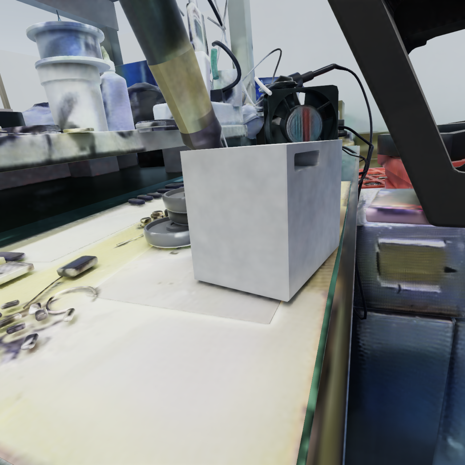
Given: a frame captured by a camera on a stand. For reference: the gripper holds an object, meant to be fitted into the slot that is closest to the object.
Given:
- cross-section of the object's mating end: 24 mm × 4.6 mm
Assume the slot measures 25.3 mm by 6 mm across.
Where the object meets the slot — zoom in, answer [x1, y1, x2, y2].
[230, 60, 440, 270]
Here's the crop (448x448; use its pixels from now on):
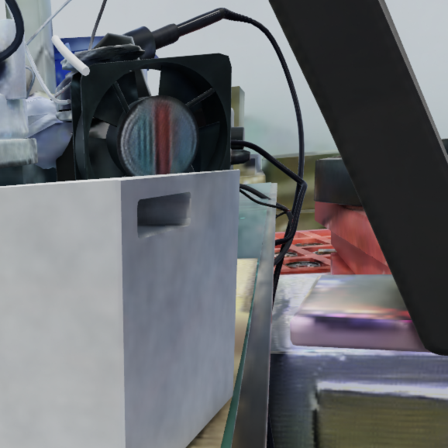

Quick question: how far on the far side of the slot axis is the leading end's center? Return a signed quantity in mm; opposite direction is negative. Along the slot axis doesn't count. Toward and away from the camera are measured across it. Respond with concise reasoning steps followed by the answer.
Leading end at (303, 307), slot at (166, 213)
Gap along the axis ≈ 21.3 mm
Pushed straight in, it lands at (176, 302)
Its miss has a component of 14.0 px away from the camera
Scale that way ≈ 1.97 px/mm
Offset = 14.0 / 1.97 = 7.1 mm
Answer: +7.1

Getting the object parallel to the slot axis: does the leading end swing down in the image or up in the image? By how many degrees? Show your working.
Leading end at (303, 307)
10 mm back along its center line: (374, 309)
If it were straight, that would be at (373, 310)
The difference has a component of 1.8 px up in the image
At about 6.5 px/mm, that's 1.8 / 6.5 = 0.3 mm
Its tail end leans asin(0.3 / 10) = 2° that way, so its leading end points down in the image
Answer: up, 2°

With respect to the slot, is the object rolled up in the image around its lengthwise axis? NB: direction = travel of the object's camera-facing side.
no
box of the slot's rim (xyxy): [137, 191, 191, 239]
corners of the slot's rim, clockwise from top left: (137, 199), (191, 191), (190, 224), (137, 239)
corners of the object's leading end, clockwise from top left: (316, 273), (316, 298), (288, 347), (288, 319)
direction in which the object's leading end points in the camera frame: [-0.83, -0.07, 0.56]
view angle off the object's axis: 81°
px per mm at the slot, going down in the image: 6.1
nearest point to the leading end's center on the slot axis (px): (304, 209)
